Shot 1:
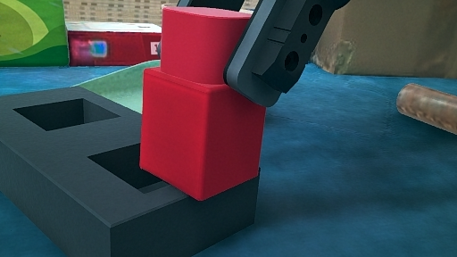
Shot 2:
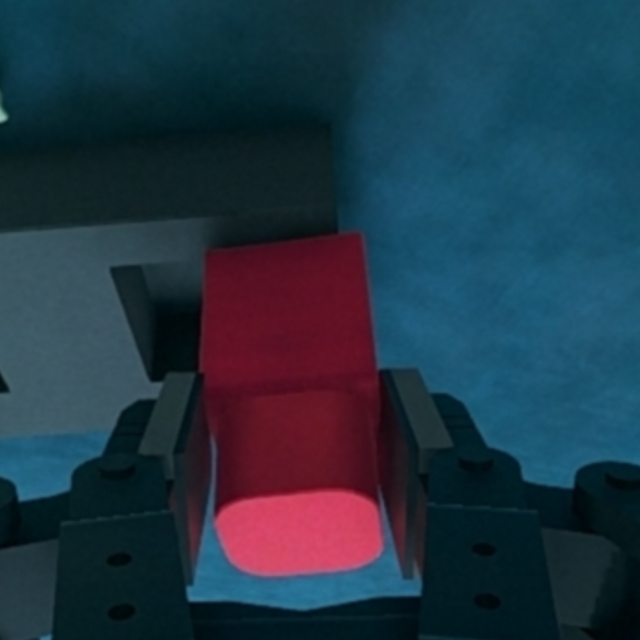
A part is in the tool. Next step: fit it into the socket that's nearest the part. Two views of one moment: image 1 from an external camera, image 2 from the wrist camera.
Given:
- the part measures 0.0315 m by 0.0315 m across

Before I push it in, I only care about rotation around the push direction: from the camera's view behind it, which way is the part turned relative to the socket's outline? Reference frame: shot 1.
Counterclockwise

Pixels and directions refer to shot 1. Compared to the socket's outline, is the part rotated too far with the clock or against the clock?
against

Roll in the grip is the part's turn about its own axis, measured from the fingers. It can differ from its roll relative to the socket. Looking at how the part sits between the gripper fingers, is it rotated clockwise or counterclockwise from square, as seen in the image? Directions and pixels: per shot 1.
Counterclockwise

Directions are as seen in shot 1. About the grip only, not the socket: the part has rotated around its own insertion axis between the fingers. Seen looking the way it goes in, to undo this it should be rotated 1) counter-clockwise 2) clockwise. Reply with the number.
2

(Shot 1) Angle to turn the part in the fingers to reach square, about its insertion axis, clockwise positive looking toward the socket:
+7°

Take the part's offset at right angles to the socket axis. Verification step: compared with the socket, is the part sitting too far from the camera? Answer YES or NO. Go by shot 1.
NO

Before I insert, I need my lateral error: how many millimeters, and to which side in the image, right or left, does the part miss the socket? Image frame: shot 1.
17 mm, right

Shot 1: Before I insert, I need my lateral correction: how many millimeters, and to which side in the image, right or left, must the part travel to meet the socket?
17 mm, left
